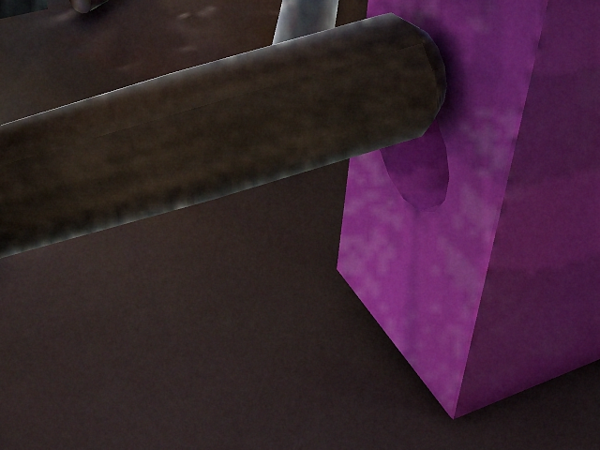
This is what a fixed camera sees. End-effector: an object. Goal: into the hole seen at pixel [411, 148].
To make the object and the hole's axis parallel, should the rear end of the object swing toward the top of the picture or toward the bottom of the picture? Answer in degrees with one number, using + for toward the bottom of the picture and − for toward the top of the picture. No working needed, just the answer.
0
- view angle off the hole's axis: 62 degrees
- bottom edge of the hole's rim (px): (430, 213)
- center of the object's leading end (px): (421, 69)
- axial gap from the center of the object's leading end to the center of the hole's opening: 3.7 mm
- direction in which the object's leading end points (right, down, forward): [0.87, -0.29, 0.40]
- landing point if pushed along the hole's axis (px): (435, 65)
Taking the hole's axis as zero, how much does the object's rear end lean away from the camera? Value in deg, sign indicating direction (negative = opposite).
-1
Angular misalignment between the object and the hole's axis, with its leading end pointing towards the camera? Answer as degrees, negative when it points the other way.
-1
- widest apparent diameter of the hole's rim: 133 px
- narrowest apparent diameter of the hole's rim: 64 px
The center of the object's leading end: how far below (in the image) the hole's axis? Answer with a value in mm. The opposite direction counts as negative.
-16.9
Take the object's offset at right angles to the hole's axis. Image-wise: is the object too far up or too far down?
Too far up
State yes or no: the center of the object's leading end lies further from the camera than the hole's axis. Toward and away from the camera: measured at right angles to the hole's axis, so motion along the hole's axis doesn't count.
no
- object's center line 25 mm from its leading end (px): (326, 97)
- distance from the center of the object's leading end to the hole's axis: 27.9 mm
